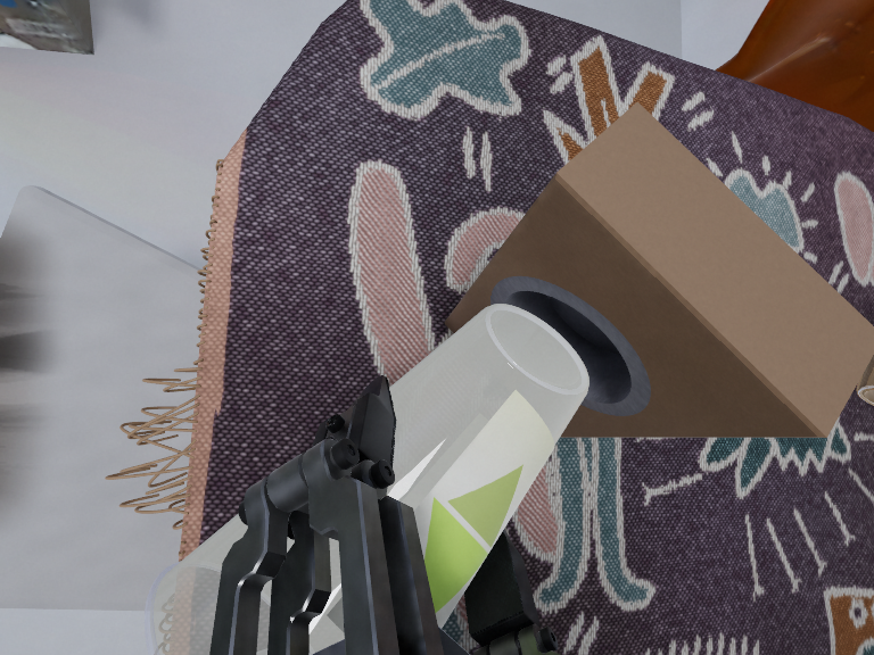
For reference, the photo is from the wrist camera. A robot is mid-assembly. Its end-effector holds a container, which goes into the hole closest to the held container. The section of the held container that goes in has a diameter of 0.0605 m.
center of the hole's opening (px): (560, 349)
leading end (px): (533, 346)
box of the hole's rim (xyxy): [502, 291, 631, 403]
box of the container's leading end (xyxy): [485, 301, 589, 389]
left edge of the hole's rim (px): (504, 301)
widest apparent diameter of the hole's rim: 155 px
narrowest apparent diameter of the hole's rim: 71 px
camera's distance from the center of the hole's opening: 17.9 cm
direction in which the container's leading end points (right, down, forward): [0.66, -0.69, 0.31]
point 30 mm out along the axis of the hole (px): (514, 400)
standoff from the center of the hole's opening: 3.3 mm
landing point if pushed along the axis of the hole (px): (538, 341)
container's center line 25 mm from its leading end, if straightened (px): (495, 386)

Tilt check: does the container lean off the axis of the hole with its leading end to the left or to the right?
left

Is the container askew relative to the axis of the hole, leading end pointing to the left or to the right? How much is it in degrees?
3 degrees left

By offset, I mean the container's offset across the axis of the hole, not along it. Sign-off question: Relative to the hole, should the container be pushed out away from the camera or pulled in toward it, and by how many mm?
In toward the camera, 8.2 mm

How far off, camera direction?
8.2 mm too far from the camera.

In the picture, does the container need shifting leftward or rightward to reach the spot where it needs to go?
It needs shifting rightward.

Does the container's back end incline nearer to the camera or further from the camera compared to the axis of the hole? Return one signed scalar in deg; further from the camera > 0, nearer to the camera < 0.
1
